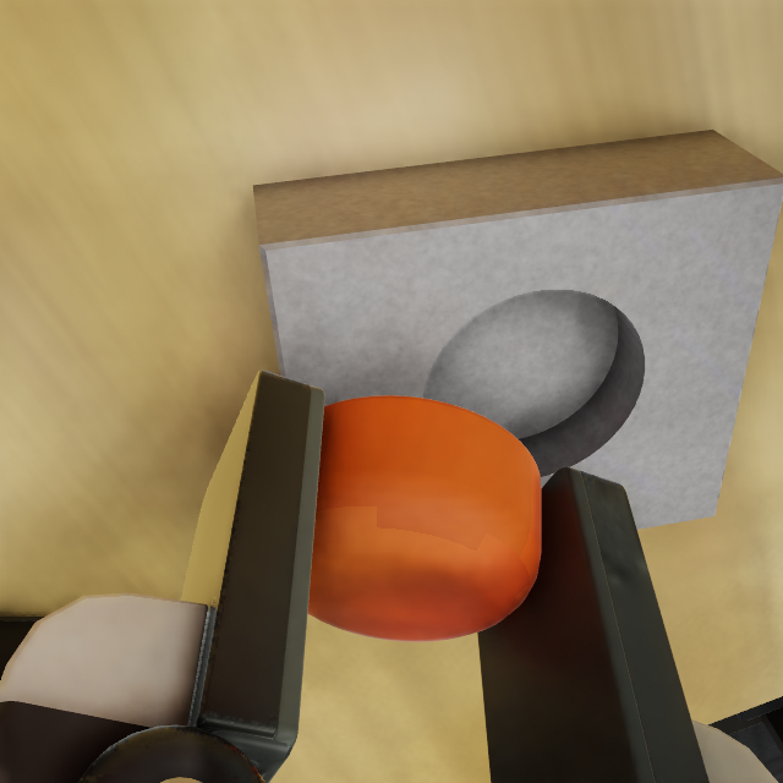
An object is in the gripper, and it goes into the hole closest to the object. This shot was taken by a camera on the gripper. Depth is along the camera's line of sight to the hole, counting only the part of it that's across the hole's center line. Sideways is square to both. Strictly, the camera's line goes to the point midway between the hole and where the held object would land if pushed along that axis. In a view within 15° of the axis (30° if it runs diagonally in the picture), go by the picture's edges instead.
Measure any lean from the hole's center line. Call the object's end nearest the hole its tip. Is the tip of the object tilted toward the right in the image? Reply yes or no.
yes

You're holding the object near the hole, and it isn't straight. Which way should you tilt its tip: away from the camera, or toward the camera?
away

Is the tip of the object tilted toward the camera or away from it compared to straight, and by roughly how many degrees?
Toward the camera, 10°

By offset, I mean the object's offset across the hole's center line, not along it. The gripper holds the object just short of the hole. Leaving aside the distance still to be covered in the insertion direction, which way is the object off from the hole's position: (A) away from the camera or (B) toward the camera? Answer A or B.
B

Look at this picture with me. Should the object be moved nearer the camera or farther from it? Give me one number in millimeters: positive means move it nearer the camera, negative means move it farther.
-11.6 mm
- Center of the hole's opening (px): (535, 392)
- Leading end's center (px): (406, 475)
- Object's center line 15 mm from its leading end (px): (391, 599)
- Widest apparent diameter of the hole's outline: 232 px
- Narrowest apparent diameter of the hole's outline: 178 px
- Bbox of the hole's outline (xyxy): [423, 289, 645, 480]
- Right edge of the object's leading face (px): (538, 462)
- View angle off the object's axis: 57°
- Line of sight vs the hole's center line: 39°
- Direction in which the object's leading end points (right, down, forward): [0.11, -0.77, 0.62]
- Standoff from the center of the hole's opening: 18.9 mm
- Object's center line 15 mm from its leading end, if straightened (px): (435, 573)
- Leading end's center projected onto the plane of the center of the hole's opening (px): (379, 382)
